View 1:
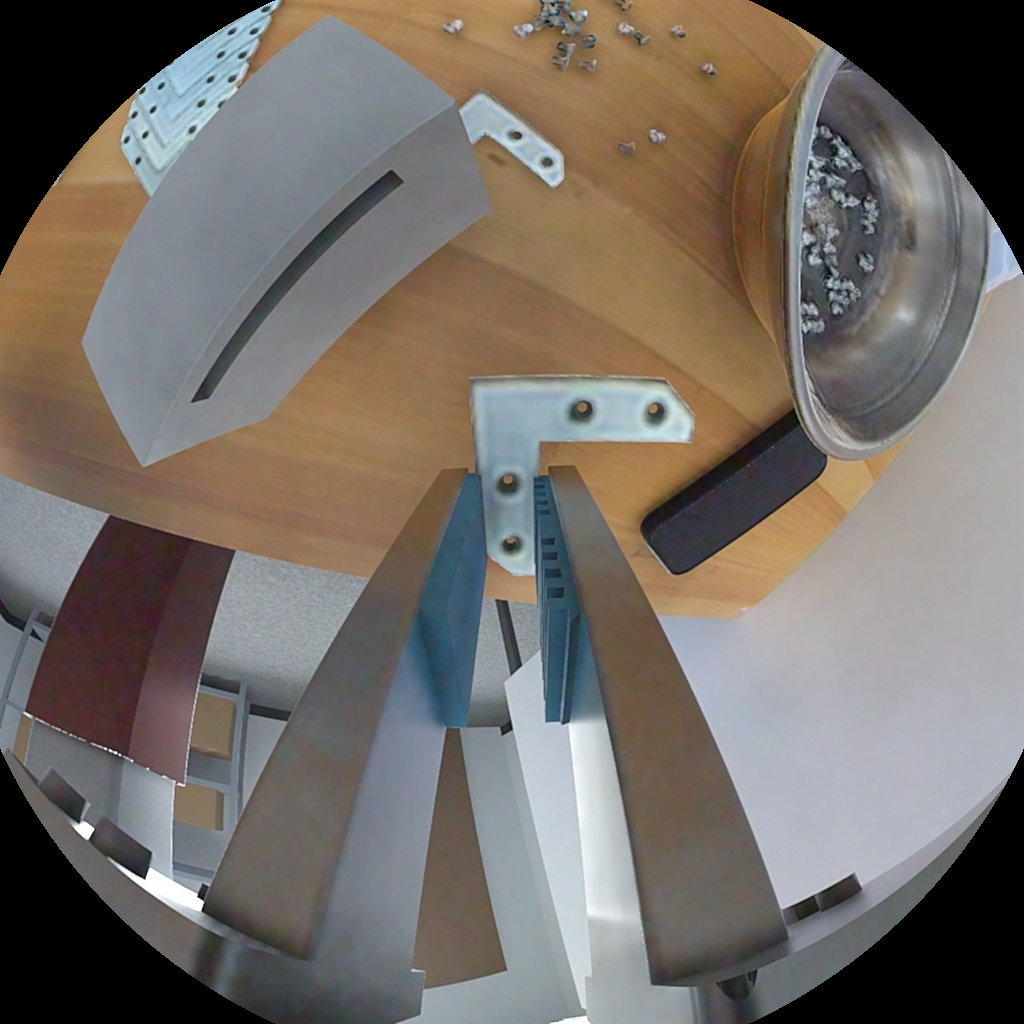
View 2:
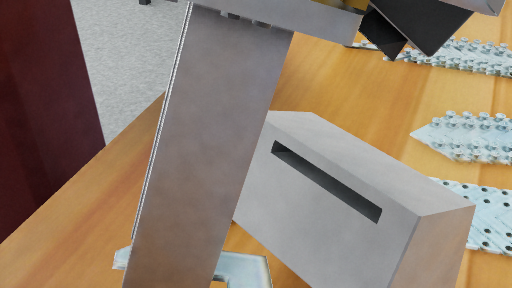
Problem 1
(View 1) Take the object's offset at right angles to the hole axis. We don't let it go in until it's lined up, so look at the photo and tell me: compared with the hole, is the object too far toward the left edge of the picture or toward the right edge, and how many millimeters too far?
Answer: Toward the right edge, 17.4 mm
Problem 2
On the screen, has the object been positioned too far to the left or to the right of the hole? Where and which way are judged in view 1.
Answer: It has been positioned too far to the right.
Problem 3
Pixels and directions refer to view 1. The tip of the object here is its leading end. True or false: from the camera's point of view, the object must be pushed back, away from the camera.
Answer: False
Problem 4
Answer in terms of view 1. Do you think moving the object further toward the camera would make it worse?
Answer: No
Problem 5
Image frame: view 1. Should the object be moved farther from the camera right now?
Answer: No
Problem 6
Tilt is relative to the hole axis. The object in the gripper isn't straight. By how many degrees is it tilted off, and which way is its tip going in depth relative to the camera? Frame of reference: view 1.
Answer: 2°, tip toward the camera
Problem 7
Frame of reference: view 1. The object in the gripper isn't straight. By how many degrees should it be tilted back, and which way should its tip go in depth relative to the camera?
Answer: 2°, tip away from the camera
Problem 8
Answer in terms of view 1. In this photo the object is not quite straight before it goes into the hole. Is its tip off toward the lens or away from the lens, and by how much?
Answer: Toward the lens, 2°
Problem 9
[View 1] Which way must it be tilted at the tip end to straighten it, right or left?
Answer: right
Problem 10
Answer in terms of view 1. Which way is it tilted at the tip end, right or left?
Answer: left
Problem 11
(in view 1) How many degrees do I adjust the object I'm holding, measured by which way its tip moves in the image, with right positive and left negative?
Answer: 11°
